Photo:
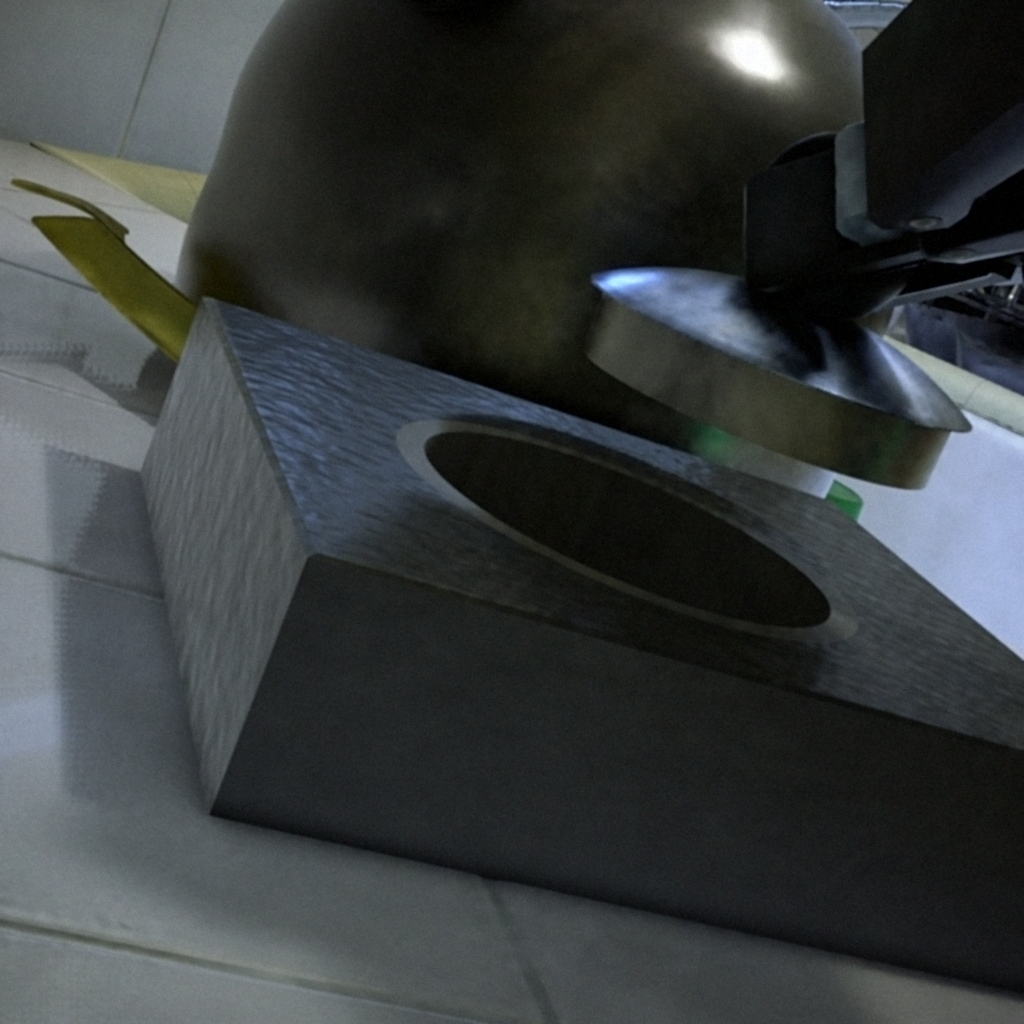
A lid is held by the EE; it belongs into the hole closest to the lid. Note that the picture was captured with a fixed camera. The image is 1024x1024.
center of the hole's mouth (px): (628, 523)
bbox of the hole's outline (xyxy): [424, 431, 830, 627]
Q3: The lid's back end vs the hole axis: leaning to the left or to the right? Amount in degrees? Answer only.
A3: left, 1°
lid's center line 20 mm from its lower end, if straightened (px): (797, 313)
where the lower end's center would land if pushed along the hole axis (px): (706, 520)
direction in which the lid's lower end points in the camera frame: [-0.35, 0.91, 0.23]
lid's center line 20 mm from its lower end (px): (795, 312)
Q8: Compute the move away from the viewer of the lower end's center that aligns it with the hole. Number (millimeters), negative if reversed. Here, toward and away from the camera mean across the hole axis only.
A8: -28.0
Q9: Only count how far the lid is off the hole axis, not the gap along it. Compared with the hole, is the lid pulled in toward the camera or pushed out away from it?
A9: Pushed out
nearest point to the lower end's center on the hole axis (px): (678, 407)
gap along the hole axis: 22.1 mm
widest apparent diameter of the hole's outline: 440 px
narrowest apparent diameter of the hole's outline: 100 px
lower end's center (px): (753, 413)
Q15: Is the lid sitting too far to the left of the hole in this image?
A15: No
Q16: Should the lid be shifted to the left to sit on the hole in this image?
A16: Yes
